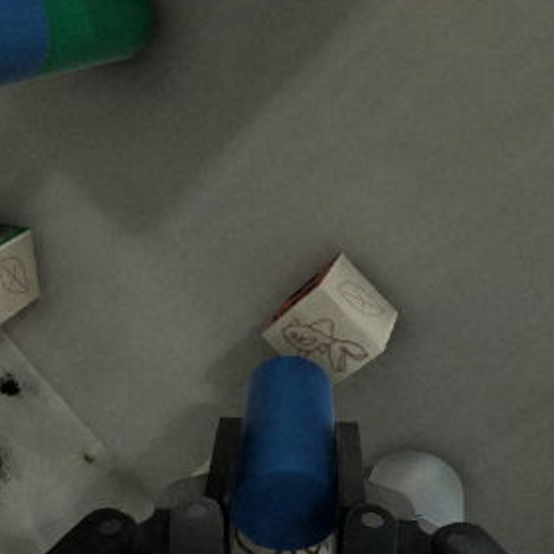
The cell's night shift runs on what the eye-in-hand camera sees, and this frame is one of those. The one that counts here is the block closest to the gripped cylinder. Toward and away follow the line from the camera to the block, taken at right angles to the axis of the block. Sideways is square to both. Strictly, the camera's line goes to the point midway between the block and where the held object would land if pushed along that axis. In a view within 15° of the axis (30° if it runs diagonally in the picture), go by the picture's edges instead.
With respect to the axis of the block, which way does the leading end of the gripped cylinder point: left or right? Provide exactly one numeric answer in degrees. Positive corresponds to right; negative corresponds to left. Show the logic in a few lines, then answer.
Leading end at (288, 392)
50 mm back along its center line: (285, 488)
If it were straight, that would be at (237, 482)
The difference has a component of 44.9 px right
At about 3.59 px/mm, that's 44.9 / 3.59 = 12.5 mm
Its rear end leans asin(12.5 / 50) = 14° that way, so its leading end points left
Final answer: -14
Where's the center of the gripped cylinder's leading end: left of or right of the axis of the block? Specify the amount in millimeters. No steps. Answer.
Left, 0.9 mm
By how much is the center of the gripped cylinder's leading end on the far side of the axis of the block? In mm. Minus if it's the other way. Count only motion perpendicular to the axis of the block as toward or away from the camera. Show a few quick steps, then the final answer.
Leading end at (288, 392), block at (319, 343)
Gap along the axis ≈ 7.0 mm
Pushed straight on, it lands at (294, 381)
Its miss has a component of 45.9 px away from the camera
Scale that way ≈ 2.47 px/mm
Offset = 45.9 / 2.47 = 18.6 mm
Final answer: 18.6
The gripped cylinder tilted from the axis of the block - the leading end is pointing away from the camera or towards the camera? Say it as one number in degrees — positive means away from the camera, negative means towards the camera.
7
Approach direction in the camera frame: [0.33, -0.48, 0.81]
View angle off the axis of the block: 31 deg
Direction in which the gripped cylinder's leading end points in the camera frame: [0.06, -0.51, 0.86]
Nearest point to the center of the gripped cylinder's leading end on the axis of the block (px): (314, 353)
